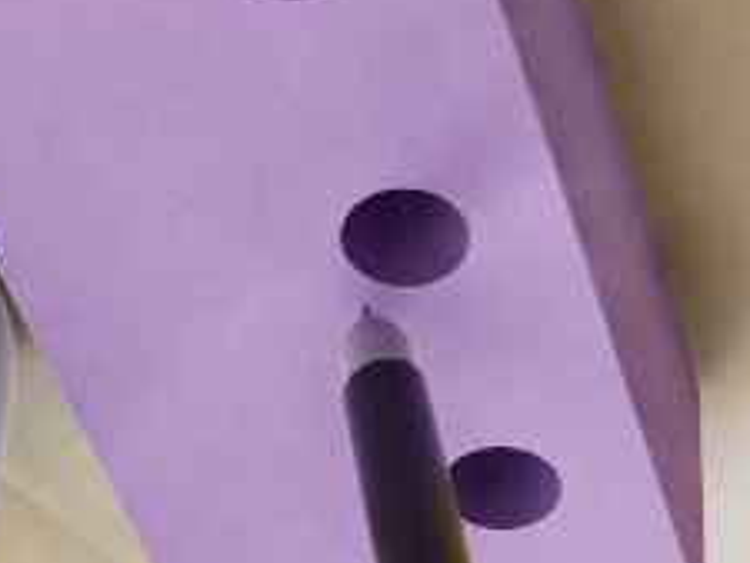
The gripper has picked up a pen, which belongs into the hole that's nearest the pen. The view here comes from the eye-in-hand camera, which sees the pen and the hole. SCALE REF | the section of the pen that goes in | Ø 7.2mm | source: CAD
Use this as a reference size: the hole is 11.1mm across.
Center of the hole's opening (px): (404, 238)
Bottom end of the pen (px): (364, 306)
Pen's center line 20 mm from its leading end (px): (392, 426)
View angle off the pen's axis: 30 degrees
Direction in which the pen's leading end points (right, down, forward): [-0.01, -0.57, 0.82]
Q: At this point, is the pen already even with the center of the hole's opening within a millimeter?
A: Yes
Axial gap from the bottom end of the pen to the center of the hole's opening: 0.7 mm
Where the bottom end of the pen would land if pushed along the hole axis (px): (365, 301)
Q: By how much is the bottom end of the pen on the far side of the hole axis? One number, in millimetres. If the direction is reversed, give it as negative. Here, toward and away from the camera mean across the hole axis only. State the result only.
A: 7.6
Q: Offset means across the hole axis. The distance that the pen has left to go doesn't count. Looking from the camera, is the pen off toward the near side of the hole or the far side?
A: Far side
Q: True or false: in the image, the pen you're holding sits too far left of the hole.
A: True
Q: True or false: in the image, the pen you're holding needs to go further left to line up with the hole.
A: False
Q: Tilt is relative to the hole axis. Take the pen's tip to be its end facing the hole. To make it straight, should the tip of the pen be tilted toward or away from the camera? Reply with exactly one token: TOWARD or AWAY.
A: TOWARD
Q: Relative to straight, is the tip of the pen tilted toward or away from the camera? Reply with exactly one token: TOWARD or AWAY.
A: AWAY
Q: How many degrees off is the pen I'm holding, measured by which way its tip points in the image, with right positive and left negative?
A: -9°
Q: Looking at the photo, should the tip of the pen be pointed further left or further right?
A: It should be pointed further right.
